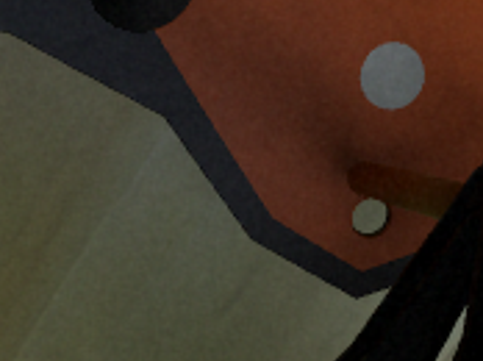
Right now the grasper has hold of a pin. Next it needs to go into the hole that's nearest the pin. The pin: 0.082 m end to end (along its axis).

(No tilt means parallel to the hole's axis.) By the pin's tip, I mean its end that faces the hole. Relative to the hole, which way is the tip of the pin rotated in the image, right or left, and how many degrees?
Left, 6 degrees

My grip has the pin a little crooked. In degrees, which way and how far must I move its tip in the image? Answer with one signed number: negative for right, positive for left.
-6°

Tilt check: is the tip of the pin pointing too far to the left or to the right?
left

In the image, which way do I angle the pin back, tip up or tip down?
Tip up

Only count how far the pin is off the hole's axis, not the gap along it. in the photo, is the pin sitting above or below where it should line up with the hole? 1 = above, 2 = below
1

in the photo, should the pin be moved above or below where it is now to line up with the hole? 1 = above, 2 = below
2

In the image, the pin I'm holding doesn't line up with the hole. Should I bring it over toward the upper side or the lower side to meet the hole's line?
lower

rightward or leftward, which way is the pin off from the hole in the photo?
leftward

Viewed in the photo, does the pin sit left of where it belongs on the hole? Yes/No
Yes
